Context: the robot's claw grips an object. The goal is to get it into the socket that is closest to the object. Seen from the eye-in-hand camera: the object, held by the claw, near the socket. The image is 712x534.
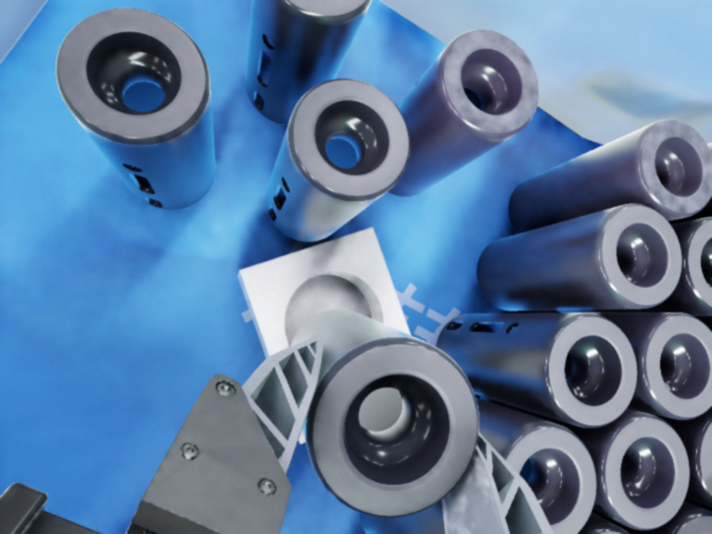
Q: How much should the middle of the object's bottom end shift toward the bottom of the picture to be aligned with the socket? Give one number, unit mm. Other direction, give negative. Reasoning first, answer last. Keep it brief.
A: Leading end at (338, 358), socket at (335, 321)
Gap along the axis ≈ 8.4 mm
Pushed straight in, it lands at (334, 357)
Its miss has a component of 35.4 px toward the bottom of the picture
Scale that way ≈ 1.86 px/mm
Offset = 35.4 / 1.86 = 19.0 mm
=> -19.0
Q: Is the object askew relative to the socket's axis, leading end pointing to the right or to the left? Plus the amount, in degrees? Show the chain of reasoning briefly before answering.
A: Leading end at (338, 358)
50 mm back along its center line: (356, 380)
If it were straight, that would be at (366, 369)
The difference has a component of 9.6 px to the left
At about 2.3 px/mm, that's 9.6 / 2.3 = 4.2 mm
Its rear end leans asin(4.2 / 50) = 5° that way, so its leading end points to the right
=> right, 5°
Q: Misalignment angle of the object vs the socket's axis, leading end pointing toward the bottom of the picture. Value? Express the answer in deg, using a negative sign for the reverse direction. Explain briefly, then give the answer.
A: Leading end at (338, 358)
50 mm back along its center line: (356, 380)
If it were straight, that would be at (366, 369)
The difference has a component of 10.8 px toward the bottom of the picture
At about 2.44 px/mm, that's 10.8 / 2.44 = 4.4 mm
Its rear end leans asin(4.4 / 50) = 5° that way, so its leading end points toward the top of the picture
=> -5
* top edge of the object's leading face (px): (339, 308)
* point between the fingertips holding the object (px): (375, 379)
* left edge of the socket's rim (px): (284, 322)
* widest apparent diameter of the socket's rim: 103 px
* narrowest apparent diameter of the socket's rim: 99 px
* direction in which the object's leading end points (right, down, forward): [-0.19, 0.01, 0.98]
